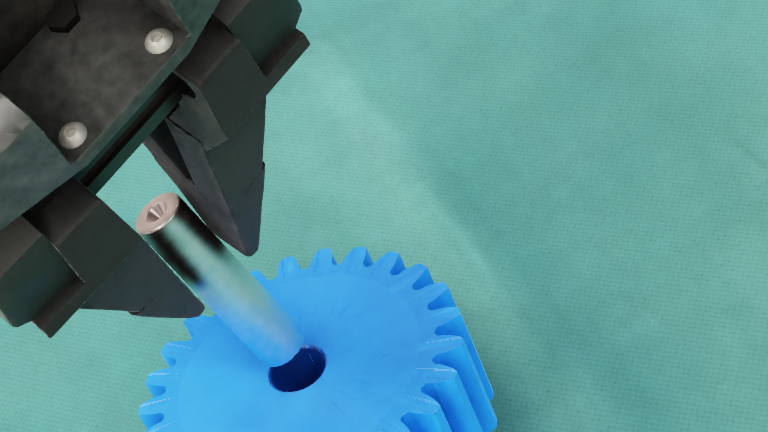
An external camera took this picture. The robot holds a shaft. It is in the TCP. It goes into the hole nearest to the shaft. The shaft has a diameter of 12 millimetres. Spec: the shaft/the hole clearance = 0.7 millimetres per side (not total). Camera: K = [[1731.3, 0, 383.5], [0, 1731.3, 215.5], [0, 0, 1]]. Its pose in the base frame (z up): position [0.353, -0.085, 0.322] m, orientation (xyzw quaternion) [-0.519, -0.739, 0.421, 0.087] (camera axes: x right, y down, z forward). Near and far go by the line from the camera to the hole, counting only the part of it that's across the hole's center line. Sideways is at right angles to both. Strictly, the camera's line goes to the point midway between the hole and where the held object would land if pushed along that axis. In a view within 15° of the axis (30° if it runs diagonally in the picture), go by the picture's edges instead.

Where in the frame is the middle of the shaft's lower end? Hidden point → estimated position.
(283, 347)

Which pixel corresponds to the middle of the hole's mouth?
(297, 368)

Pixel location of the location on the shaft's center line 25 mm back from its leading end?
(222, 282)

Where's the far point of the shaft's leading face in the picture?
(277, 333)

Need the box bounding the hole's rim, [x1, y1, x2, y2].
[270, 346, 324, 390]

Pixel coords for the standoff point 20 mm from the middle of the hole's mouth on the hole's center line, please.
(267, 310)

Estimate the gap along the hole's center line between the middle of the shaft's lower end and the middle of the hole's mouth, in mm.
5

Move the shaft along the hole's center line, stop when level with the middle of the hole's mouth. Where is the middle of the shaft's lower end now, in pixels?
(291, 361)

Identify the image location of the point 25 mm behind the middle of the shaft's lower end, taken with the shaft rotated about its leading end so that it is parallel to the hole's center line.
(245, 273)

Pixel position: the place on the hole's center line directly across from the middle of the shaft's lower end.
(290, 354)

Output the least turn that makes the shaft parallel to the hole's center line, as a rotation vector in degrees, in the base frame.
[-12, -7, 0]

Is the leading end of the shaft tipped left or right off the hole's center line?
Right

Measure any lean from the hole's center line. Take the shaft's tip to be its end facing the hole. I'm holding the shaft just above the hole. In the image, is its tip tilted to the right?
Yes

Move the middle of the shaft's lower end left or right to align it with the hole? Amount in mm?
1 mm right

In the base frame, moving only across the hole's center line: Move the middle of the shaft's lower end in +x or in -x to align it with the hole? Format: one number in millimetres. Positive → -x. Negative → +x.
-2

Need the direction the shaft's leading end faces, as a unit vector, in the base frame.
[-0.11, 0.20, -0.97]

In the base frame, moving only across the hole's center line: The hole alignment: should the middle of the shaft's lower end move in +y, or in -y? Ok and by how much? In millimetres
3 mm +y

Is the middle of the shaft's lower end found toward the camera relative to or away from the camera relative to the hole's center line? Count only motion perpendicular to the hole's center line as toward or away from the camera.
Away

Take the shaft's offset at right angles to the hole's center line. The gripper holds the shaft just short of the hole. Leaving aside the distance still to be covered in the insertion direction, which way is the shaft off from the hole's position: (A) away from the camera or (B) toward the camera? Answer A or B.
A

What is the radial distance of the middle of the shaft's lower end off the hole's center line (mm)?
3
